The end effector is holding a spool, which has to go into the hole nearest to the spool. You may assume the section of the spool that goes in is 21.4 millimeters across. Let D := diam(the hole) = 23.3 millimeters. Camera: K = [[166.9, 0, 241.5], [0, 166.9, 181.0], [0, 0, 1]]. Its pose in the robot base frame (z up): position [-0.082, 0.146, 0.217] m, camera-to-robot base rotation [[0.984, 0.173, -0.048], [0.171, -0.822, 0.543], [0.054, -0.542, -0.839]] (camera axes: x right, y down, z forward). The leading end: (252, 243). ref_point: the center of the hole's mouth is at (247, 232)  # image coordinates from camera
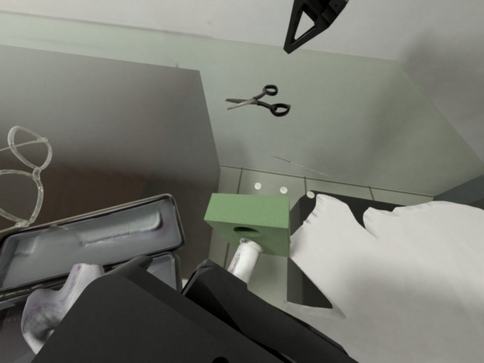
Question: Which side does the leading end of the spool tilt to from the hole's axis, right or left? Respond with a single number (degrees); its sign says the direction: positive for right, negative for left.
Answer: 14

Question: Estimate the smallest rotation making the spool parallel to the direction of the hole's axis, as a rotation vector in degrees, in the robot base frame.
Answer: [-4, 0, 14]

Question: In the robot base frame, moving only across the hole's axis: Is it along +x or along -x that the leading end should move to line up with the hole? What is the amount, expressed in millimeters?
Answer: 6 mm -x

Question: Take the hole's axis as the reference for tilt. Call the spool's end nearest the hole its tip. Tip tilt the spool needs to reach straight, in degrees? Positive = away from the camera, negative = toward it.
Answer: +3°

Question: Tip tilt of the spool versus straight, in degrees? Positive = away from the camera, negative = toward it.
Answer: -3°

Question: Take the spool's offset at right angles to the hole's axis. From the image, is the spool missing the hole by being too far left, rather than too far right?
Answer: No

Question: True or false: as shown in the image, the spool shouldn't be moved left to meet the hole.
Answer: False

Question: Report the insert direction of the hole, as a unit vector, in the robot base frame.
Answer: [0.02, 1.00, 0.00]

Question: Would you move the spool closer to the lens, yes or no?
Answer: Yes

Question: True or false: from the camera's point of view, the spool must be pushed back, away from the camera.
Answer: False

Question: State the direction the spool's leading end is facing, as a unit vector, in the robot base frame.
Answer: [0.26, 0.96, 0.07]
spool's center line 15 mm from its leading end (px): (245, 260)
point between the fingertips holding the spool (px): (230, 293)
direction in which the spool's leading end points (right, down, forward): [0.43, -0.79, 0.45]
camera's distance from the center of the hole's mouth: 14.3 cm
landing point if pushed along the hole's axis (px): (253, 238)
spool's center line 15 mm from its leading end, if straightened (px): (249, 262)
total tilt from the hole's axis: 15 degrees
